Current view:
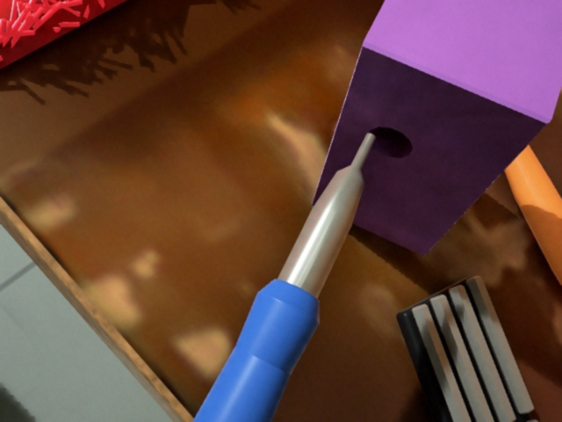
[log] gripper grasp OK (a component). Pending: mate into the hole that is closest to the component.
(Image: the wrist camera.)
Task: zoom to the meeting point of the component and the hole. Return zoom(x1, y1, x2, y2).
zoom(280, 50, 510, 280)
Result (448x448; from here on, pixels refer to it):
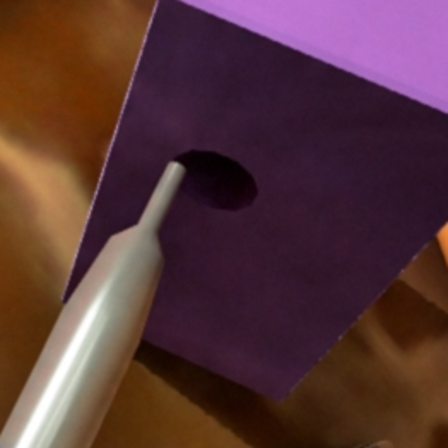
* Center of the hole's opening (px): (213, 181)
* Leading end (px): (177, 167)
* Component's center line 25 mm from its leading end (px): (44, 444)
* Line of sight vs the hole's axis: 55°

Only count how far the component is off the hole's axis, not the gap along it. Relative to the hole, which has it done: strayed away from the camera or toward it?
toward

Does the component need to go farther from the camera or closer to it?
Farther from the camera, by 2.9 mm.

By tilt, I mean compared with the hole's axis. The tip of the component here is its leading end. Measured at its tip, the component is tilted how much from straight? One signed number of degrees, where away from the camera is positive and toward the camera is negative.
-10°

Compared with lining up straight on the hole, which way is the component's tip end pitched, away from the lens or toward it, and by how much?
Toward the lens, 10°
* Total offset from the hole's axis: 4.3 mm
